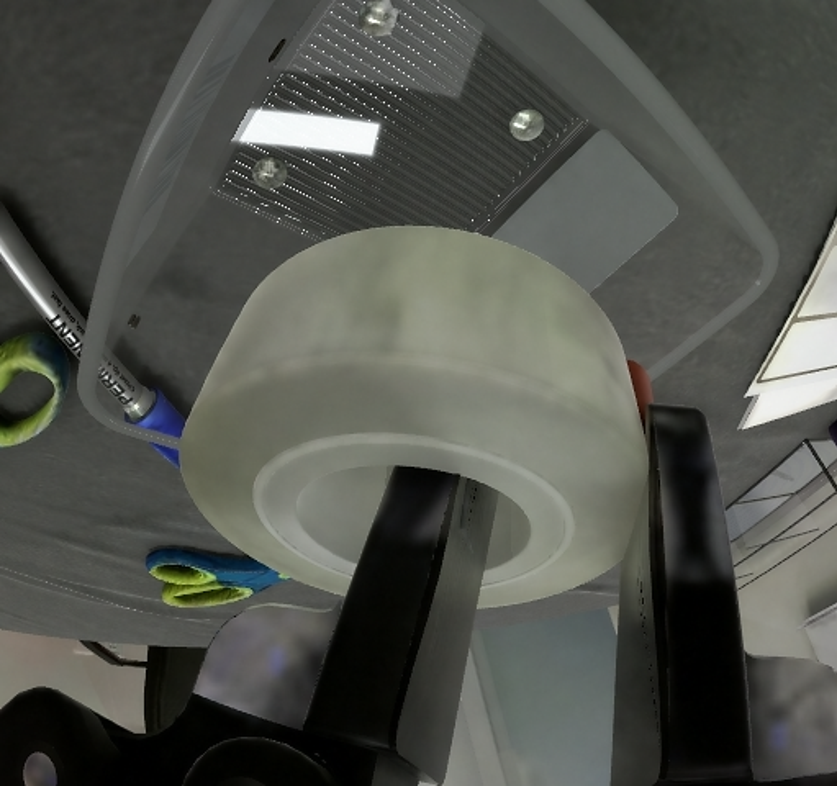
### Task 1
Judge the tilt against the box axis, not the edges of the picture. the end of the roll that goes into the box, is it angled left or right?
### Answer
right
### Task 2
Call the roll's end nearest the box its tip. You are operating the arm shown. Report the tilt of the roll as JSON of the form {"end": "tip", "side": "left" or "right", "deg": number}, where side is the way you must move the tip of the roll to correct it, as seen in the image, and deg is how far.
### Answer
{"end": "tip", "side": "left", "deg": 13}
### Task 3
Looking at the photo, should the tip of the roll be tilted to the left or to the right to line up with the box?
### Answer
To the left.
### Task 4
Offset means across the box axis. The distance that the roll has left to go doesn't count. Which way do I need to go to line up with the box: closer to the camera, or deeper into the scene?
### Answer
Deeper into the scene.
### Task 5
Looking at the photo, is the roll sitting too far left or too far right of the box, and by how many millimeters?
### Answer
Too far left, 1.0 mm
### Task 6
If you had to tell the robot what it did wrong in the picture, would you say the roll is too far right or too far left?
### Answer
I'd say it's too far left.
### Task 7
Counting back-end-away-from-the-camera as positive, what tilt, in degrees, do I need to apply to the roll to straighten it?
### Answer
6 degrees
